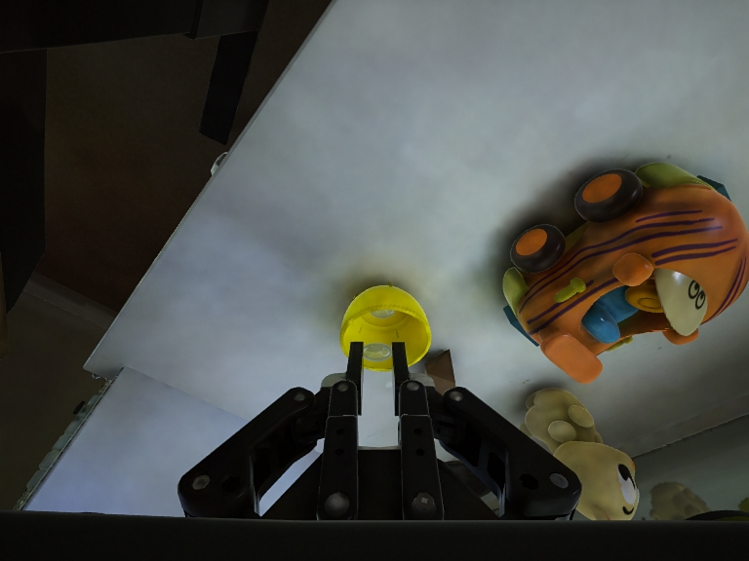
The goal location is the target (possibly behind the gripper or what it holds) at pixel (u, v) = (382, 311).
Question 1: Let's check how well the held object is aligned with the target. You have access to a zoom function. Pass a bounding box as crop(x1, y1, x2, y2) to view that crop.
crop(320, 270, 430, 380)
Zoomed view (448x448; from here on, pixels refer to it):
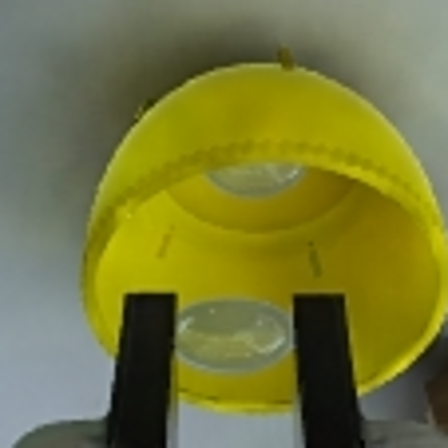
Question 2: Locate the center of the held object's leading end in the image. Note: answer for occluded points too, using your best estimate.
(230, 316)
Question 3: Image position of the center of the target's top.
(255, 168)
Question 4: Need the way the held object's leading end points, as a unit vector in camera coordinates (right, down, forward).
[-0.01, -0.87, 0.49]
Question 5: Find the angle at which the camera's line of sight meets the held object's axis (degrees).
71°
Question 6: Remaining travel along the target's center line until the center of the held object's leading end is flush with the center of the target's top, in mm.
39.5 mm
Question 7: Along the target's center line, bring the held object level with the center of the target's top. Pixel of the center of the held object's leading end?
(225, 139)
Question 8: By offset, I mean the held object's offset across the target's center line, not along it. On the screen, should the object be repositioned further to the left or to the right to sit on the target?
It should be repositioned further to the right.
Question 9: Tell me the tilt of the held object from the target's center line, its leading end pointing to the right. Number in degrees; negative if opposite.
1
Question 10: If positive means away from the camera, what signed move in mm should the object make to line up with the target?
+6.6 mm
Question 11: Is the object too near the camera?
Yes
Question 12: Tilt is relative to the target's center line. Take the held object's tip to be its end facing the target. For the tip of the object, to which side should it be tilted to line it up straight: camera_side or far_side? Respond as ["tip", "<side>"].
["tip", "far_side"]
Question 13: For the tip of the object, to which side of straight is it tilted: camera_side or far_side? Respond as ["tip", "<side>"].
["tip", "camera_side"]
